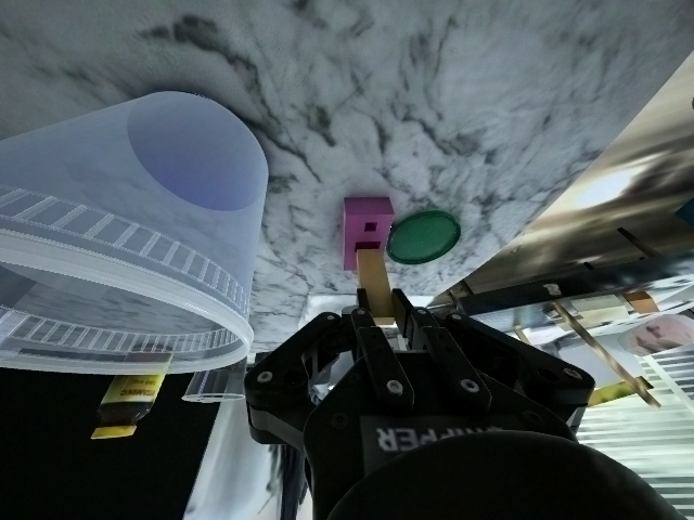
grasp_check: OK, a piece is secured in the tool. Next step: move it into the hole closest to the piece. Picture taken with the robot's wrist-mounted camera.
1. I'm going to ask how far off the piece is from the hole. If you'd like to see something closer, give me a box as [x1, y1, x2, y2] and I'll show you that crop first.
[290, 190, 420, 320]
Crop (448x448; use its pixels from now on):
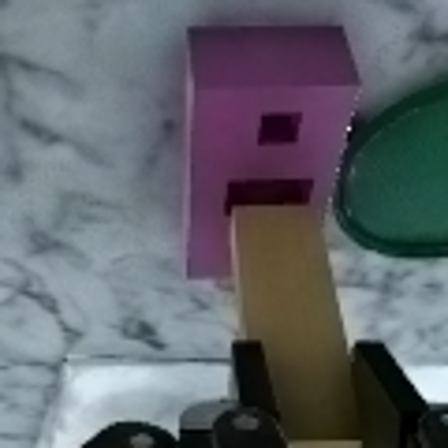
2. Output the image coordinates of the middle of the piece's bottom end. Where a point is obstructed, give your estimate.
x=272, y=221
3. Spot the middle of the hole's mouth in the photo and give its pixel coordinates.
x=268, y=197
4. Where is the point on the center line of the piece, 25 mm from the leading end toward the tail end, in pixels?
x=282, y=287
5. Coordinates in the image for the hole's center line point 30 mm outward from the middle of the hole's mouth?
x=282, y=277
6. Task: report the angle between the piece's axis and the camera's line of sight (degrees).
47
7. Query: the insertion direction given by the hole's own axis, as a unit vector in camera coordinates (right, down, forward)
[-0.07, -0.78, 0.62]
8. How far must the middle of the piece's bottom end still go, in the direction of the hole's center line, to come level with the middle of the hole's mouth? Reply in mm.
8.2 mm
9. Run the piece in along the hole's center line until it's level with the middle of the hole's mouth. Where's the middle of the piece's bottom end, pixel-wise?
x=268, y=201
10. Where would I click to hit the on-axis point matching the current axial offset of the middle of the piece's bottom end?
x=272, y=217
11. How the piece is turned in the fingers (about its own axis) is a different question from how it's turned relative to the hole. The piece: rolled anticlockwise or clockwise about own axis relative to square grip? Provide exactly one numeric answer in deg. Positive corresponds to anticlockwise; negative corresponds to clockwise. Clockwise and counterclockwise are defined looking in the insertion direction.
+1
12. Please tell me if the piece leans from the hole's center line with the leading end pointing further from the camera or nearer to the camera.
Further
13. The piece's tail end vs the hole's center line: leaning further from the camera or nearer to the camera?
Nearer
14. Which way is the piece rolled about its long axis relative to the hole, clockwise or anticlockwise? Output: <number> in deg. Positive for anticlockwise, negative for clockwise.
+1
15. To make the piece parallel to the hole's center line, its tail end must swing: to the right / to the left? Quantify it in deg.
1° right
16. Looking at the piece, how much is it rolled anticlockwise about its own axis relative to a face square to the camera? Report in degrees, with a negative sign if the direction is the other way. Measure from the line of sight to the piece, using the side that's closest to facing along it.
-11
